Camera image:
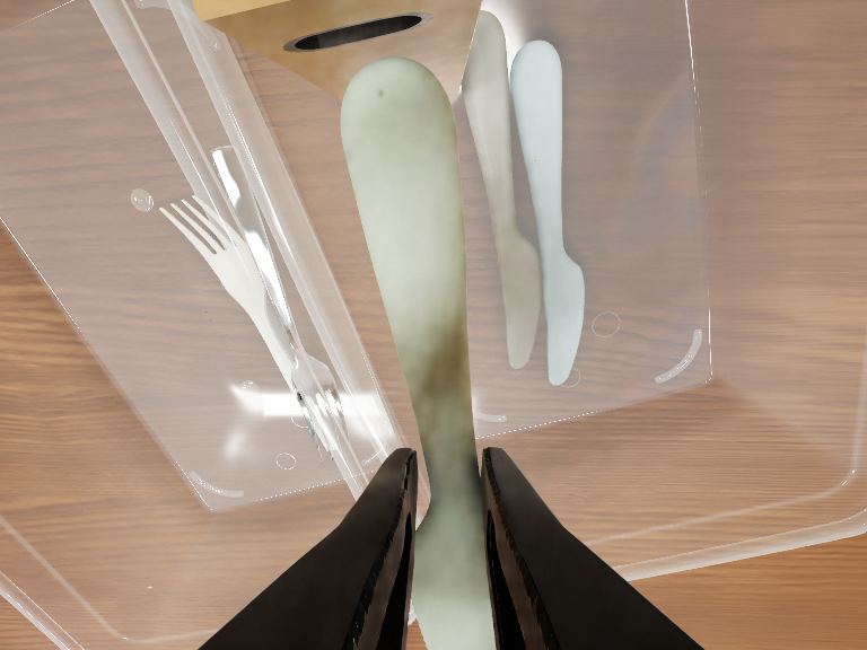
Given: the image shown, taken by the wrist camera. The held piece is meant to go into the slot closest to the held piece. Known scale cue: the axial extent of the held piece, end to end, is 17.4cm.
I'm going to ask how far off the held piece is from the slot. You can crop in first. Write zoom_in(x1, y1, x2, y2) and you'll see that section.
zoom_in(140, 0, 670, 530)
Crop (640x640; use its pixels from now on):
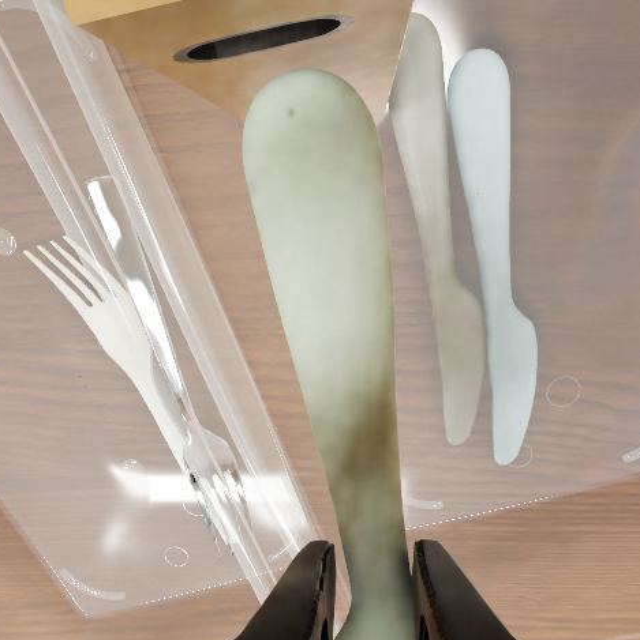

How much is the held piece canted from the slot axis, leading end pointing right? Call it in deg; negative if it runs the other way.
2

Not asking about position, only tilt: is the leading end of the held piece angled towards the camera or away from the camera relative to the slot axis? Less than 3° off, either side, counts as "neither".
away

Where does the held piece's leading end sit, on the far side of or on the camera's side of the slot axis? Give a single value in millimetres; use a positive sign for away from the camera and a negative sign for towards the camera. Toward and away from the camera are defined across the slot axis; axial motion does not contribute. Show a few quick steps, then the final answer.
Leading end at [297, 71], slot at [263, 40]
Gap along the axis ≈ 4.1 mm
Pushed straight in, it lands at [291, 41]
Its miss has a component of 6.5 px away from the camera
Scale that way ≈ 2.04 px/mm
Offset = 6.5 / 2.04 = 3.2 mm
Answer: 3.2

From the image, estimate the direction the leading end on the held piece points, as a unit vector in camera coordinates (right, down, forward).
[-0.16, -0.97, -0.19]
